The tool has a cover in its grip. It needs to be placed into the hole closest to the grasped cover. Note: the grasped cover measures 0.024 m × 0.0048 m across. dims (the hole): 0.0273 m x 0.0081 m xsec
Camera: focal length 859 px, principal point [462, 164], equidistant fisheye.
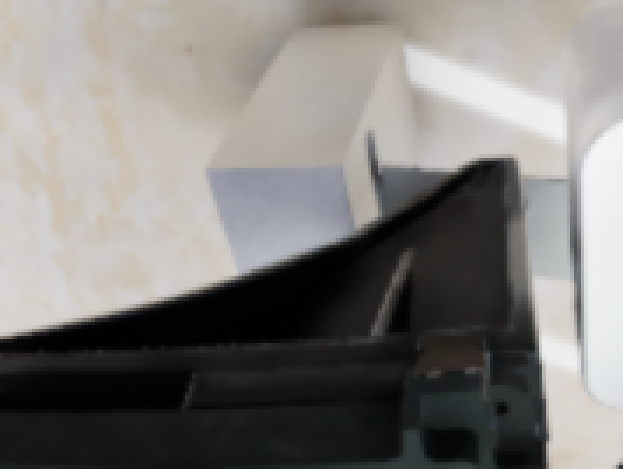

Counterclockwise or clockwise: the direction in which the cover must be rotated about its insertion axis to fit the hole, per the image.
counterclockwise

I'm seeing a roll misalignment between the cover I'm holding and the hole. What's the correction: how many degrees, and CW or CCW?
21° CCW

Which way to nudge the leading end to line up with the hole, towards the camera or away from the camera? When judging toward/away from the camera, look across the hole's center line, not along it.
Away

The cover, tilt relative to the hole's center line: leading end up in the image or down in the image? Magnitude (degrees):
6 degrees up

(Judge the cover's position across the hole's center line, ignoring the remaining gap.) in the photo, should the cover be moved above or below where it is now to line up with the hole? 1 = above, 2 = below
1

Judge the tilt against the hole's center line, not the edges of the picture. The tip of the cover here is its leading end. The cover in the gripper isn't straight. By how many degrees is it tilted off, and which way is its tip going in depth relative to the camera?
11°, tip away from the camera

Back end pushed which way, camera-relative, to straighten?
Away from the camera.

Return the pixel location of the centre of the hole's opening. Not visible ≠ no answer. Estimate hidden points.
[376, 175]

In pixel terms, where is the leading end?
[384, 210]

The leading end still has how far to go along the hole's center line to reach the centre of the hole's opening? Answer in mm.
6.0 mm

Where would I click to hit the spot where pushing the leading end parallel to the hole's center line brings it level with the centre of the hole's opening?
[361, 210]

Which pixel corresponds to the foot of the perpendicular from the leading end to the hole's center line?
[397, 174]

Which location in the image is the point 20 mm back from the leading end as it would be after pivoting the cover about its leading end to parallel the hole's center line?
[463, 208]
